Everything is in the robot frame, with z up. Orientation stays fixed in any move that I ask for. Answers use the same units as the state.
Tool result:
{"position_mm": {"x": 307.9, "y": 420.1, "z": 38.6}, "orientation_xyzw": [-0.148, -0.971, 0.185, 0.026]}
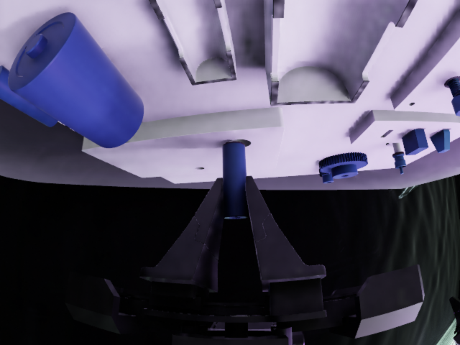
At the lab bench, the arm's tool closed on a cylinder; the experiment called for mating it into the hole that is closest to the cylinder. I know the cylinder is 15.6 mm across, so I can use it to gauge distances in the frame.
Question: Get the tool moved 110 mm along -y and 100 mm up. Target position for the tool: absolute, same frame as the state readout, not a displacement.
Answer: {"x": 307.9, "y": 310.1, "z": 138.6}
